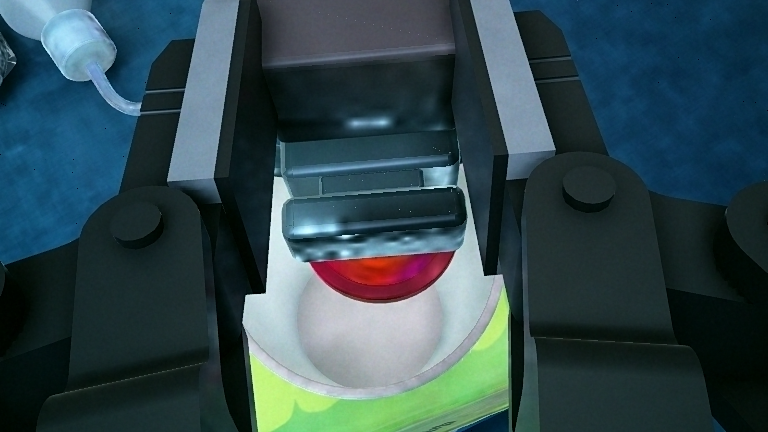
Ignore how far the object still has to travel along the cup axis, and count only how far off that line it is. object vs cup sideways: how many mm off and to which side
5.6 mm, right
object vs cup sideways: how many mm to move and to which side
5.6 mm, left
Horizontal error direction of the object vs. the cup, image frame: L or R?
R
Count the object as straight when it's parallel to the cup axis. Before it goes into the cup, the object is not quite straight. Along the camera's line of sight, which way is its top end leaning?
Away from the camera
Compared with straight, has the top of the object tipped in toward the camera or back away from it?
It has tipped 3.0 degrees back away from the camera.
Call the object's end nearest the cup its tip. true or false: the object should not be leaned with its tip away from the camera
false
